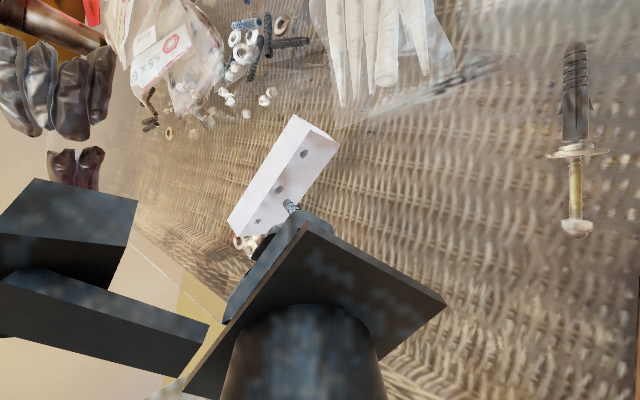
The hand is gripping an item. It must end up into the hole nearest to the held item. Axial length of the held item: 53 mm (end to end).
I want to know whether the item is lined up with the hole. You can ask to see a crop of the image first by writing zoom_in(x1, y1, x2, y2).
zoom_in(240, 160, 340, 260)
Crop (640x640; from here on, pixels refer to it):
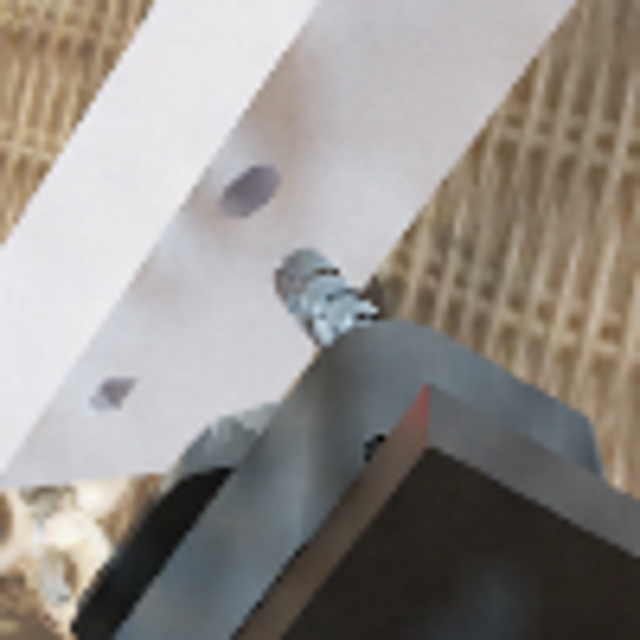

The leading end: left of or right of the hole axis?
left

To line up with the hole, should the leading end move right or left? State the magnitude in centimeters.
0.20 cm right

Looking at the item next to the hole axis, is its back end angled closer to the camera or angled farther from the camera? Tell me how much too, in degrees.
Hard to tell from this view: probably between 14° closer and 14° farther. I'd look again from closer, or from another side.

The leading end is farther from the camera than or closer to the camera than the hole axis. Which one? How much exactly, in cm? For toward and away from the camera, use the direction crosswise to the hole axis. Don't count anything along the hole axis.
0.06 cm closer
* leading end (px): [293, 266]
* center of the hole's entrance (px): [250, 192]
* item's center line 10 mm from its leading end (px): [333, 315]
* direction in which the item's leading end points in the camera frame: [-0.60, -0.65, 0.47]
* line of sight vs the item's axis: 57°
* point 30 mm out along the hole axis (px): [373, 337]
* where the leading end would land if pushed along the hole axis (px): [237, 199]
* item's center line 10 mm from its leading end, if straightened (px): [335, 316]
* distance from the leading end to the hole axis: 0.21 cm
